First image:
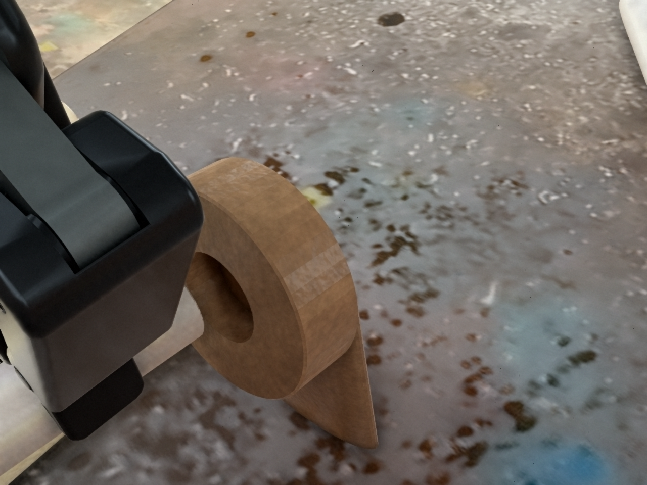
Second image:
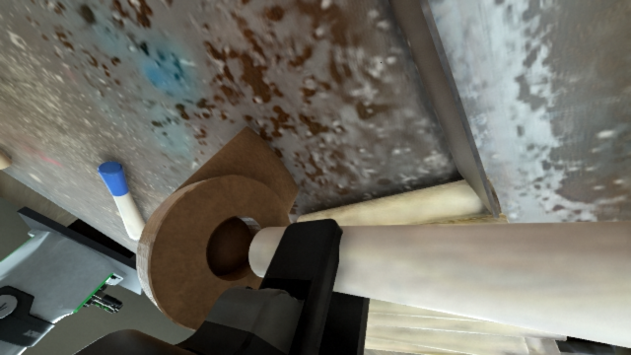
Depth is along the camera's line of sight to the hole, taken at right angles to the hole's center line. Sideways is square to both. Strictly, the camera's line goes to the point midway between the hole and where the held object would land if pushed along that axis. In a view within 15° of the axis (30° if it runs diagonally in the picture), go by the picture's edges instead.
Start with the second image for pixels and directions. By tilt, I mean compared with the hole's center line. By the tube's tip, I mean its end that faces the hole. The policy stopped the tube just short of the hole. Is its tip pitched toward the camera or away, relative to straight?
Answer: Its tip is pitched toward the camera.

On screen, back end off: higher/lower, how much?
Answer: Higher, 3°

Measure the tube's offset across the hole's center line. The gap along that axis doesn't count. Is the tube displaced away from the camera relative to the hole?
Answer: Yes

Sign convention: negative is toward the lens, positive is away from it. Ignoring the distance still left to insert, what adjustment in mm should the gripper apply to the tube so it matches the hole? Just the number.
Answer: -13.0
